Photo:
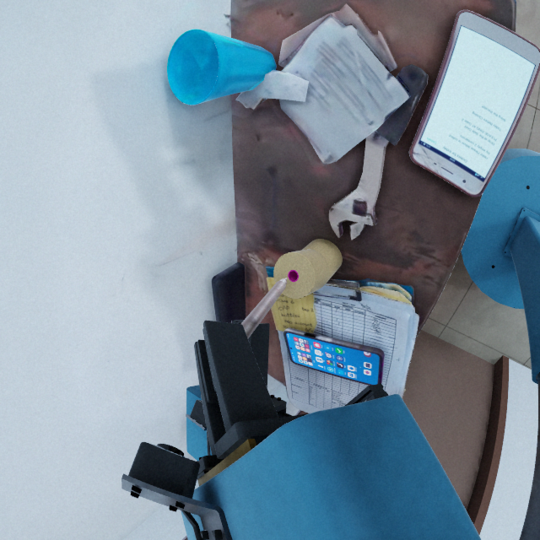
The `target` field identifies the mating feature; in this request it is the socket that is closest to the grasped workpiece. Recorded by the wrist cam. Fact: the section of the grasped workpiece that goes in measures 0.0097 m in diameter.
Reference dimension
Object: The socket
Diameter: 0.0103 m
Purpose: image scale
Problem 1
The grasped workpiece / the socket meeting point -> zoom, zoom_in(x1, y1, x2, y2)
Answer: zoom_in(250, 220, 350, 320)
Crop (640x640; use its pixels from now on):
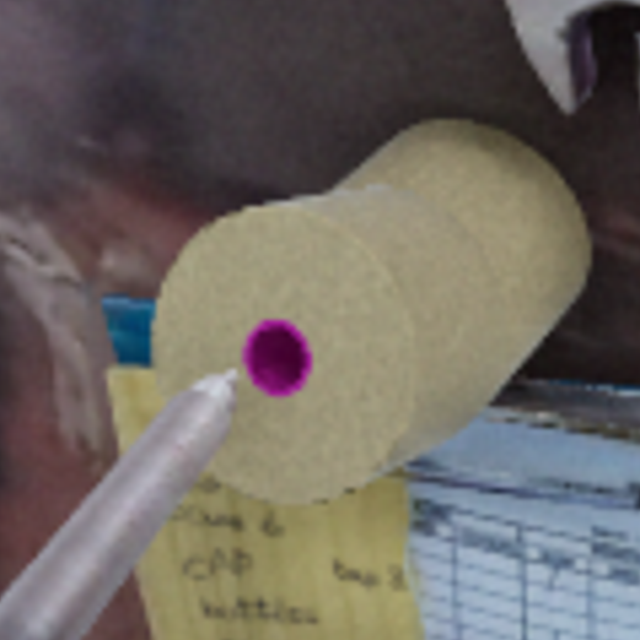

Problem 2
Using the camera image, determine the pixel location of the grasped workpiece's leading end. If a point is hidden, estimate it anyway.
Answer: (234, 373)

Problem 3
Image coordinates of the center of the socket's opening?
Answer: (277, 358)

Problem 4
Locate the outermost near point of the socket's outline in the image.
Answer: (303, 349)

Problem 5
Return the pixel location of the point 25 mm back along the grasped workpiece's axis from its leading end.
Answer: (188, 431)

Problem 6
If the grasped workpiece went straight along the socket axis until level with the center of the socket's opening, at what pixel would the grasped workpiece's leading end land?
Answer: (286, 355)

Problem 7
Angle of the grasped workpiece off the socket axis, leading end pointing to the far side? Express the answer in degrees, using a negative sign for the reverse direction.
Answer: 10.8

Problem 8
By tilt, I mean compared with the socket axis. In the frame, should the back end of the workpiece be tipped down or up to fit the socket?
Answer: up
